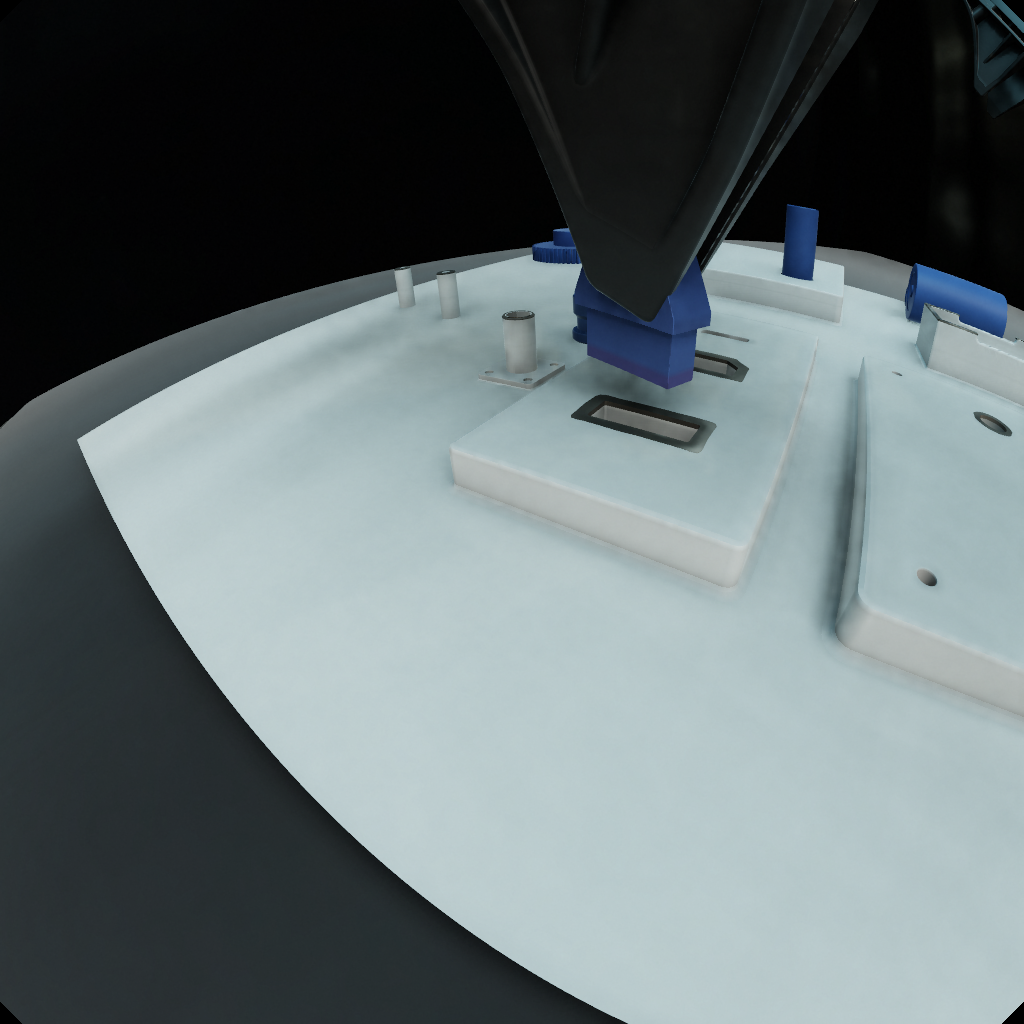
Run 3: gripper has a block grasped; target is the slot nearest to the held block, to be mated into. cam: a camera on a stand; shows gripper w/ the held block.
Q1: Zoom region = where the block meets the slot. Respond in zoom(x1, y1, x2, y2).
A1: zoom(530, 260, 770, 500)
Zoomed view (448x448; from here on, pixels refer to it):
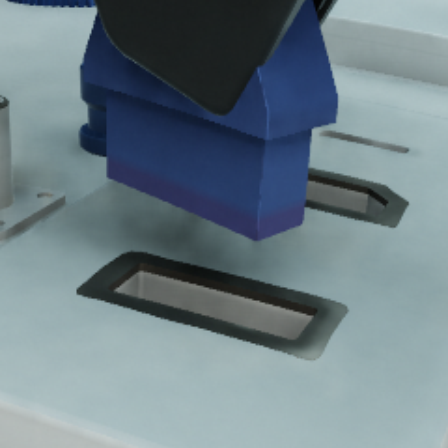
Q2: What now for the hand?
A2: Turn the block 19 deg counterclockwise, as seen from its upper end. Move the block 2 mm right and 1 mm toward the camera. Then slide it straight in.
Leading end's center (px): [201, 199]
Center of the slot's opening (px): [212, 298]
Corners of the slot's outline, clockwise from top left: [104, 289], [139, 261], [320, 308], [295, 341]
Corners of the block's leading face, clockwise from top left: [105, 179], [154, 164], [303, 224], [257, 242]
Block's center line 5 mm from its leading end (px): [204, 148]
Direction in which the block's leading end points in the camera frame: [0.06, 0.78, 0.62]
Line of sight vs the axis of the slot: 64 deg
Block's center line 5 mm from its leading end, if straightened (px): [203, 147]
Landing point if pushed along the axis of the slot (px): [196, 291]
